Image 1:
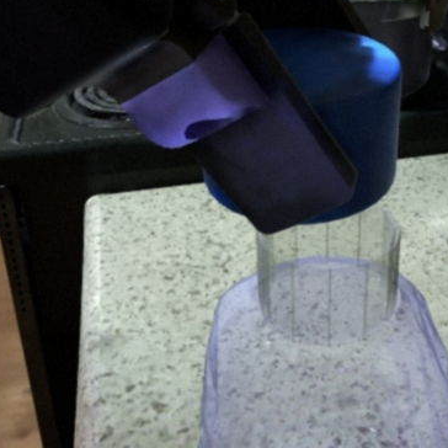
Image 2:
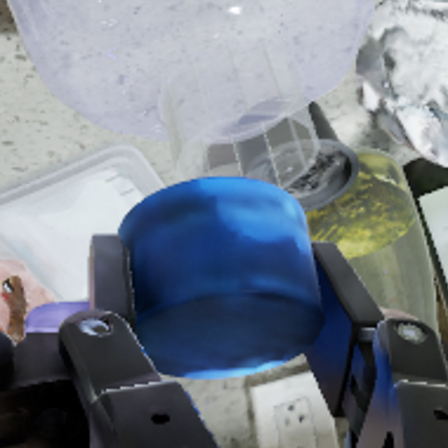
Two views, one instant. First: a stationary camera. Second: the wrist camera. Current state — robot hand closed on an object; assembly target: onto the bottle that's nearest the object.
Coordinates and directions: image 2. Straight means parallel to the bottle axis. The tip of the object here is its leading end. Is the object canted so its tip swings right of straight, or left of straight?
Right

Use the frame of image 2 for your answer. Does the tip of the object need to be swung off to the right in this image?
No.

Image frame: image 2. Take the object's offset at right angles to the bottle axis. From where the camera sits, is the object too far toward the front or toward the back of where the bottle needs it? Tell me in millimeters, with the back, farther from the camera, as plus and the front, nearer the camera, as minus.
-8 mm

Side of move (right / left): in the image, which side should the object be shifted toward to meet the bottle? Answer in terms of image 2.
Right

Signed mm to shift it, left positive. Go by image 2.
-12 mm
